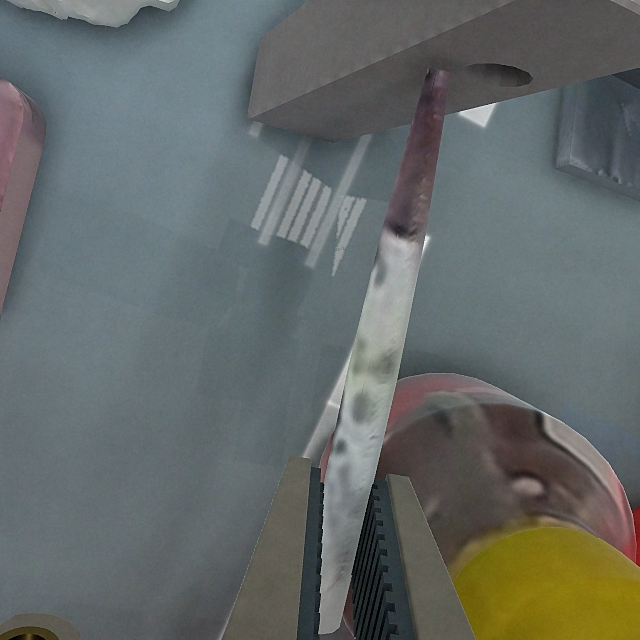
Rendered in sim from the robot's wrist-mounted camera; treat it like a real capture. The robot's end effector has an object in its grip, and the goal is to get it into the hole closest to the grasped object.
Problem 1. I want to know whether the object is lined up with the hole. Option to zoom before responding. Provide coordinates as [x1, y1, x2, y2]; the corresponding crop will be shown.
[250, 0, 540, 290]
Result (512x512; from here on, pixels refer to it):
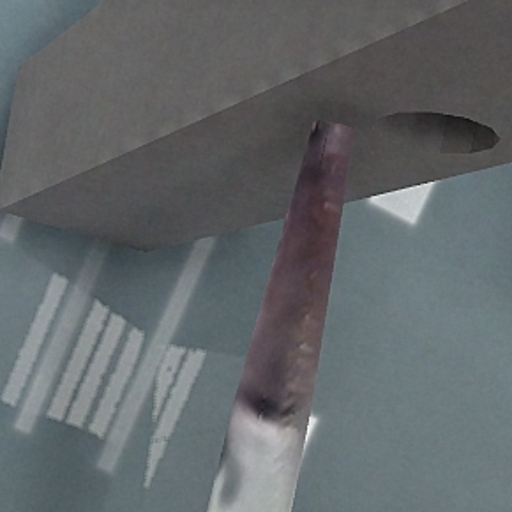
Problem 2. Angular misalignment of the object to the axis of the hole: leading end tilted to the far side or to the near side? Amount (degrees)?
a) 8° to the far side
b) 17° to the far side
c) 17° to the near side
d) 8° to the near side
d
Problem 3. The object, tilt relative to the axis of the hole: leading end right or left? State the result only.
right
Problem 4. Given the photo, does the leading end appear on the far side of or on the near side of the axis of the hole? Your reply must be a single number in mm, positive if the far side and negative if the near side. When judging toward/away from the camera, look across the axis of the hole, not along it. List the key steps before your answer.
Leading end at (334, 126), hole at (435, 133)
Gap along the axis ≈ 1.3 mm
Pushed straight in, it lands at (336, 111)
Its miss has a component of 9.9 px to the near side
Scale that way ≈ 3.88 px/mm
Offset = 9.9 / 3.88 = 2.6 mm
Answer: -2.6
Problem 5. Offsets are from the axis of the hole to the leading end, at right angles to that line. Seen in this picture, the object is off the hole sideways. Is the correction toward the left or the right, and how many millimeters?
Toward the right, 9.0 mm
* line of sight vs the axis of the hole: 71°
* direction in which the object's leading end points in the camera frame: [0.19, -0.96, -0.22]
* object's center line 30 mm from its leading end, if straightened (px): (271, 457)
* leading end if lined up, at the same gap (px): (432, 148)
